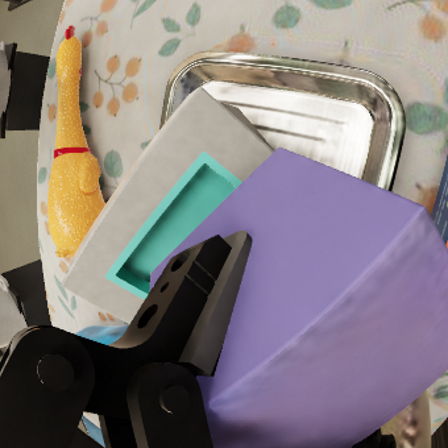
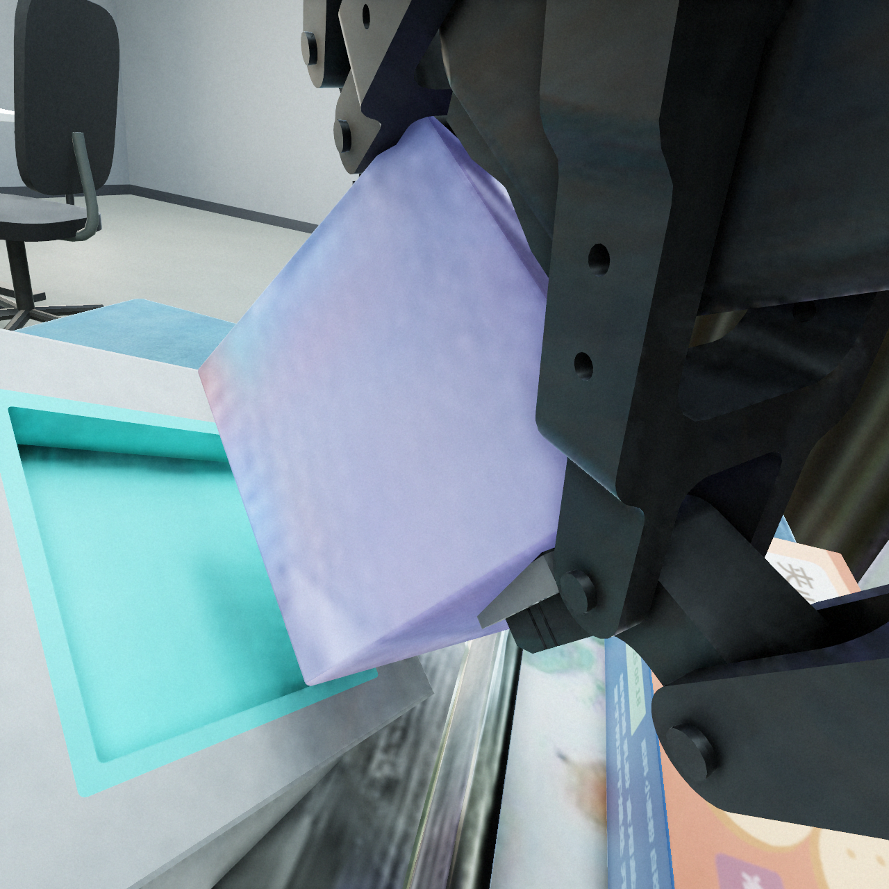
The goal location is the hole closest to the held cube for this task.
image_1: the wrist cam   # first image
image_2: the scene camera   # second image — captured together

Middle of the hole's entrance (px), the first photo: [214, 258]
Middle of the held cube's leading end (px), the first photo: [273, 262]
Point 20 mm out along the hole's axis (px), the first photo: [225, 278]
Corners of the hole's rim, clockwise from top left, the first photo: [199, 158], [302, 239], [228, 332], [115, 275]
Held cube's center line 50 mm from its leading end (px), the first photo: [330, 345]
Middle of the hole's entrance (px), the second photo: [212, 555]
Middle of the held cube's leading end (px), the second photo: [370, 513]
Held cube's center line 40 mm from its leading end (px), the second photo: [495, 415]
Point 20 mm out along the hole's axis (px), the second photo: [269, 514]
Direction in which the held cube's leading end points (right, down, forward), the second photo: [-0.70, 0.56, 0.44]
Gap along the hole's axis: 31 mm
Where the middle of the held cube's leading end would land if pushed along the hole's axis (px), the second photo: [283, 571]
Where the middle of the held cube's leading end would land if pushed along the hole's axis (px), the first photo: [247, 235]
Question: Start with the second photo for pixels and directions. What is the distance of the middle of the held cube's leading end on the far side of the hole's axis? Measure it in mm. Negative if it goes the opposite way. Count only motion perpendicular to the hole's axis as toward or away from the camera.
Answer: 16
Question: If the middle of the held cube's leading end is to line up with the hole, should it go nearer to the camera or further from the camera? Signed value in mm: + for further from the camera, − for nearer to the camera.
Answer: -16
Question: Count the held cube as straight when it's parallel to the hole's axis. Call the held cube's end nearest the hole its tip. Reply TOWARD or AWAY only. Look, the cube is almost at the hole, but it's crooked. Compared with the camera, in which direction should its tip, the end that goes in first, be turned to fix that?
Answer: TOWARD
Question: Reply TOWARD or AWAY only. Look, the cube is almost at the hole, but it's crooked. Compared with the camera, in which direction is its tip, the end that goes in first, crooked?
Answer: AWAY
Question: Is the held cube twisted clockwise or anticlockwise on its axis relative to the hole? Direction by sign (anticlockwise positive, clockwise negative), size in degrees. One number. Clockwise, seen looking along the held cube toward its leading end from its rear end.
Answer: -4
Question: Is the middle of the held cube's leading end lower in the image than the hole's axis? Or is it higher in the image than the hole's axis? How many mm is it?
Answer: Lower, 13 mm
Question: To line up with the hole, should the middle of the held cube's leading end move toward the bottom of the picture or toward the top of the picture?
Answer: Up
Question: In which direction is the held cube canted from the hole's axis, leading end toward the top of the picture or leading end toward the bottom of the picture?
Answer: Down
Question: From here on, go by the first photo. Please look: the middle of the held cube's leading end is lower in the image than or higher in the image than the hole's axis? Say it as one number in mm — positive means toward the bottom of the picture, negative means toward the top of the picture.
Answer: -10
